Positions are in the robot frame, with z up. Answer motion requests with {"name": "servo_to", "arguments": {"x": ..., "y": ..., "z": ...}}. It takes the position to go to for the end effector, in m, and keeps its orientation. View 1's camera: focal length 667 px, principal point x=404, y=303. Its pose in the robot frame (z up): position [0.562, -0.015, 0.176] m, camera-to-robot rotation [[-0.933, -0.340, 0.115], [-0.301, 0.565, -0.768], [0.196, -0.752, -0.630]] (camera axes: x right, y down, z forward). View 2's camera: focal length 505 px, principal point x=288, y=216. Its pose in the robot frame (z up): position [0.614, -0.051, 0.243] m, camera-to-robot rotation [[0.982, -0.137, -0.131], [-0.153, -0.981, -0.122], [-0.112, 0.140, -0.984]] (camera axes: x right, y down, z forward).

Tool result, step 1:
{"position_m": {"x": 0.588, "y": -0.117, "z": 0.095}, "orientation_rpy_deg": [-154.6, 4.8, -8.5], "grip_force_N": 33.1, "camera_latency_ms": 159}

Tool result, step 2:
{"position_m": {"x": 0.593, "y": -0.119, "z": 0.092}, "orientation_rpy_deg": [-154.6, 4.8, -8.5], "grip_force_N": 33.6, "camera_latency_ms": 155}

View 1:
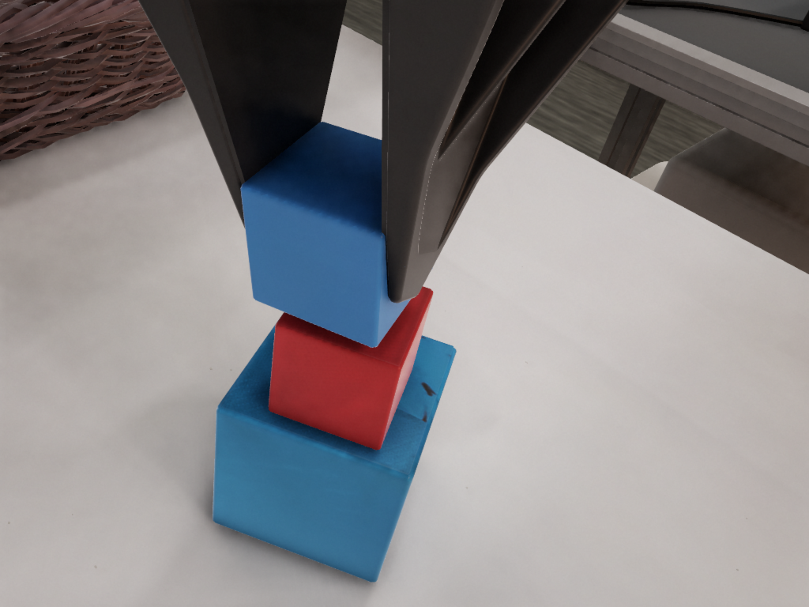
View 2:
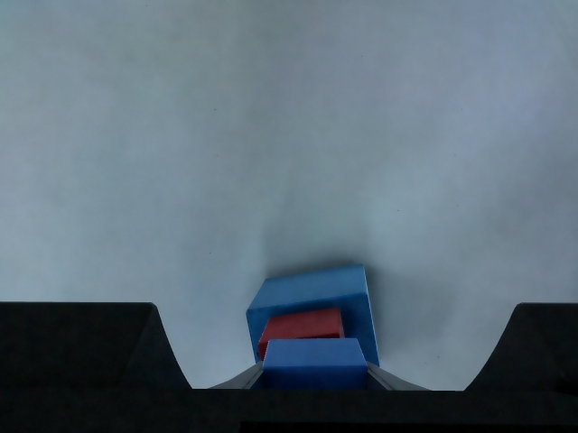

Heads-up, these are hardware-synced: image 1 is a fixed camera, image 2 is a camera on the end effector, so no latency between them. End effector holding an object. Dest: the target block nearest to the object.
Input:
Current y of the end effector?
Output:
-0.119 m

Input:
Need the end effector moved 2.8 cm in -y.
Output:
{"name": "servo_to", "arguments": {"x": 0.593, "y": -0.147, "z": 0.092}}

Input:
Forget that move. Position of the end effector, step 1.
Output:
{"x": 0.588, "y": -0.117, "z": 0.095}

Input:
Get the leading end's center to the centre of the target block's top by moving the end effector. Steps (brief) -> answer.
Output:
Now at {"x": 0.593, "y": -0.119, "z": 0.092}
Move by {"x": -0.003, "y": -0.002, "z": -0.006}
x: 0.593 - 0.003 = 0.590
y: -0.119 - 0.002 = -0.121
z: 0.092 - 0.006 = 0.086
=> {"name": "servo_to", "arguments": {"x": 0.590, "y": -0.121, "z": 0.086}}
